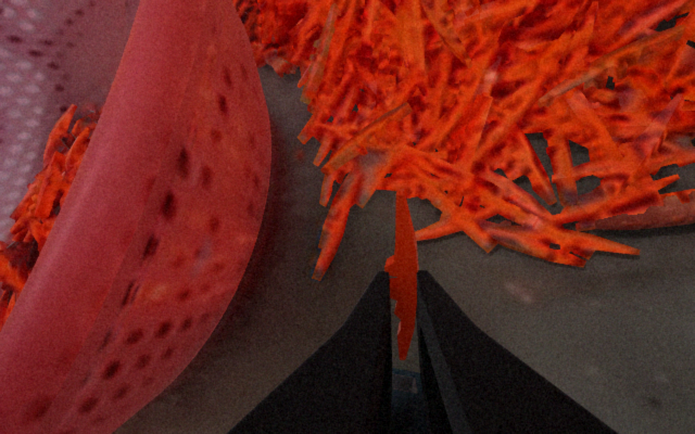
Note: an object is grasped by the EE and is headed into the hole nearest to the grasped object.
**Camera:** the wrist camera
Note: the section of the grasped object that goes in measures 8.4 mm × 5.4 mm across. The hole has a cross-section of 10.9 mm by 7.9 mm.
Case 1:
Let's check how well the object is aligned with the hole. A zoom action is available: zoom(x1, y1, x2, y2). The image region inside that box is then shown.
zoom(280, 204, 510, 434)
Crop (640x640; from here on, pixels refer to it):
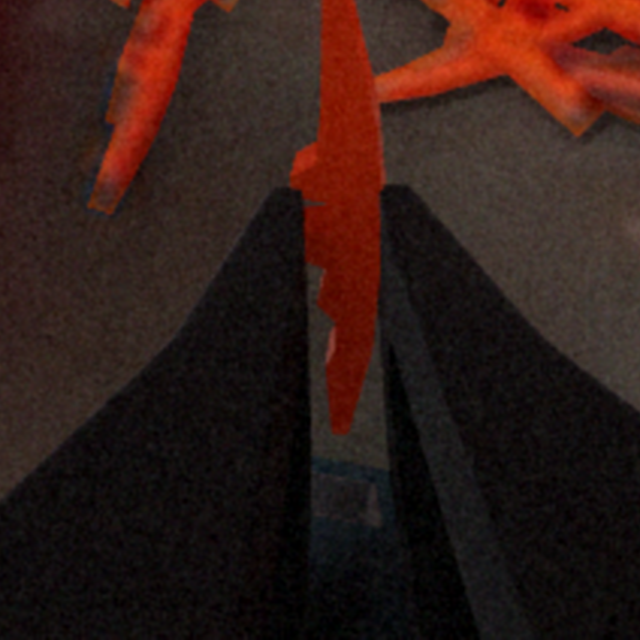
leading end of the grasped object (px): (342, 416)
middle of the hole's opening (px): (326, 494)
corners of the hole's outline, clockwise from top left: (277, 466), (371, 484), (378, 525), (277, 505)
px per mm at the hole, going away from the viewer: 4.8
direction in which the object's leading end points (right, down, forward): [0.05, 0.94, 0.33]
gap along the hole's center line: 13 mm
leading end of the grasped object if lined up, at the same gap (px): (346, 386)
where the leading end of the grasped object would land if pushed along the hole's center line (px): (321, 531)

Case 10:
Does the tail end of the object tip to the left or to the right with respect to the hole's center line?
left

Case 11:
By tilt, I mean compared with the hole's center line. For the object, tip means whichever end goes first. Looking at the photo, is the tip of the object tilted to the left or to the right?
To the right.

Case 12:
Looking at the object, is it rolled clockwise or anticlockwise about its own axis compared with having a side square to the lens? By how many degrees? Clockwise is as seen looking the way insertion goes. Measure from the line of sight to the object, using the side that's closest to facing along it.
clockwise, 4.0°

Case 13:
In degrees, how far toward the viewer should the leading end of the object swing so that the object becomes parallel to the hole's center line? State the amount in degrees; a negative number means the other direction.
13.7

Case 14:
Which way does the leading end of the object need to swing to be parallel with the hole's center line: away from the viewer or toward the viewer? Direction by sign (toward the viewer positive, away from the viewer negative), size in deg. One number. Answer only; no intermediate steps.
13.7

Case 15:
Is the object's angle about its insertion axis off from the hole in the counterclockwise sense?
No.

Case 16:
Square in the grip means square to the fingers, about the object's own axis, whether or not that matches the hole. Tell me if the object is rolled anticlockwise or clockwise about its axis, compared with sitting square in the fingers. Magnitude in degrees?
clockwise, 6.2°

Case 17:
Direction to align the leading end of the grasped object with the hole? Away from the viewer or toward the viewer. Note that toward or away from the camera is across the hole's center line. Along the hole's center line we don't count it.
away

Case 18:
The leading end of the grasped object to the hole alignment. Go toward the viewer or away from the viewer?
away

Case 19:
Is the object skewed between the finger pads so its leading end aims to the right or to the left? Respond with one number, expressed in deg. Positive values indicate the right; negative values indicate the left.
-1.4
